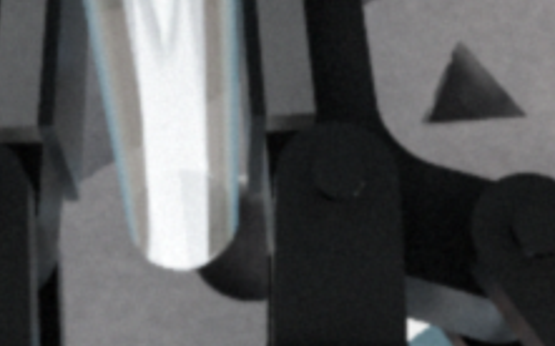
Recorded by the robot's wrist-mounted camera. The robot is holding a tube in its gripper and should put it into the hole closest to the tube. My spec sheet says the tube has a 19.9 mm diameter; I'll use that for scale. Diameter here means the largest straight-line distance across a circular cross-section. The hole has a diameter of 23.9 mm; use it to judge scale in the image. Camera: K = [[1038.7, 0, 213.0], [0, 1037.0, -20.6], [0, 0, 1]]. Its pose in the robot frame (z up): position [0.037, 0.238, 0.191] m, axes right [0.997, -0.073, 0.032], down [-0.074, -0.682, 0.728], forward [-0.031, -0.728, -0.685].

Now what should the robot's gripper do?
Tilt the tube's back end 4° left and 7° towards the camera, pivoting on its leading end. Move the tube 12 mm right and 4 mm towards the camera. Then guide it straight in.
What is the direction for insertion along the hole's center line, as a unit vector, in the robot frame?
[0.00, -0.97, -0.23]
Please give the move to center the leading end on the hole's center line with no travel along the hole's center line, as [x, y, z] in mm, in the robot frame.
[12.0, -0.5, 2.0]
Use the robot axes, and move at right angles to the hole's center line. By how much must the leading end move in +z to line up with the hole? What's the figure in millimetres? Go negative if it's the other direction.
2
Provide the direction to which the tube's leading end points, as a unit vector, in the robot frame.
[-0.05, -0.99, -0.09]
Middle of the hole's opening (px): (251, 236)
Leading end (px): (183, 217)
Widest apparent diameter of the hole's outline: 128 px
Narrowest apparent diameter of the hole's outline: 126 px
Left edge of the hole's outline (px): (188, 249)
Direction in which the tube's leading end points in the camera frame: [0.02, 0.61, 0.79]
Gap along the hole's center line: 8 mm
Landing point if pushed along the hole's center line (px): (186, 229)
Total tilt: 8°
